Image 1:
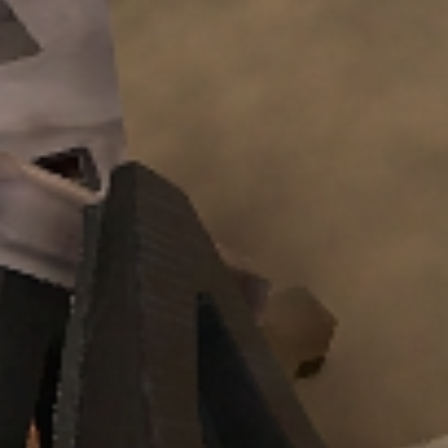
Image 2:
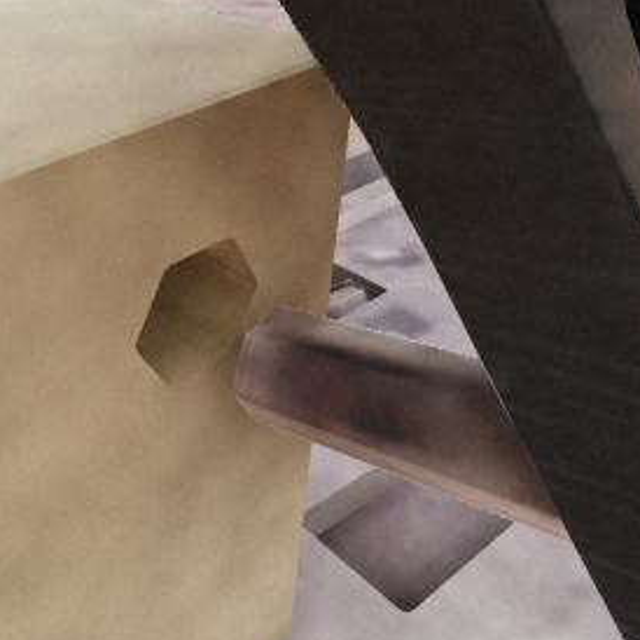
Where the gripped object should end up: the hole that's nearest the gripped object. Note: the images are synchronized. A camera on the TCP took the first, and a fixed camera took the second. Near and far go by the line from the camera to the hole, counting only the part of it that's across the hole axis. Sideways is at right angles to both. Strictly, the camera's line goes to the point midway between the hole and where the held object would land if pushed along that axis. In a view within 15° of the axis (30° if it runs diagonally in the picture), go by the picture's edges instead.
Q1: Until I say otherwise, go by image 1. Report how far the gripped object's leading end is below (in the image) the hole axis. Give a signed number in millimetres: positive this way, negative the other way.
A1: -5.6
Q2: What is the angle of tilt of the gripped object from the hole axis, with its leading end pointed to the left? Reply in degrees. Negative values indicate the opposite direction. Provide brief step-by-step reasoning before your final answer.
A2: Leading end at (239, 298)
30 mm back along its center line: (118, 253)
If it were straight, that would be at (168, 207)
The difference has a component of 57.7 px to the left
At about 8.35 px/mm, that's 57.7 / 8.35 = 6.9 mm
Its rear end leans asin(6.9 / 30) = 13° that way, so its leading end points to the right
So: -13
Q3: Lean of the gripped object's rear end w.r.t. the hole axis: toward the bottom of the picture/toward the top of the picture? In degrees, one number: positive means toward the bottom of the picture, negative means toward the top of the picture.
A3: 7
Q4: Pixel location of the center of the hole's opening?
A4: (283, 335)
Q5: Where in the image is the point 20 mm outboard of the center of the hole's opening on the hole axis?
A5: (244, 283)
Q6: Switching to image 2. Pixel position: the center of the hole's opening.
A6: (199, 314)
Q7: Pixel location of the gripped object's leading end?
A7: (259, 359)
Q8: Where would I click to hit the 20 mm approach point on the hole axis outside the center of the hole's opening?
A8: (386, 439)
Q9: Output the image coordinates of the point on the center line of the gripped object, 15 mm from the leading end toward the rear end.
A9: (420, 412)
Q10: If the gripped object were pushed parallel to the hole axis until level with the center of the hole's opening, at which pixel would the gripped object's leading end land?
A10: (233, 342)
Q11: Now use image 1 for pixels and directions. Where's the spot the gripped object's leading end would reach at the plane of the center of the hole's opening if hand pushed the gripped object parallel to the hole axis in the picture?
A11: (245, 307)
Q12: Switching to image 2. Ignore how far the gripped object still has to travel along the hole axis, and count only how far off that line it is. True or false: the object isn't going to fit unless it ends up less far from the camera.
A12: True
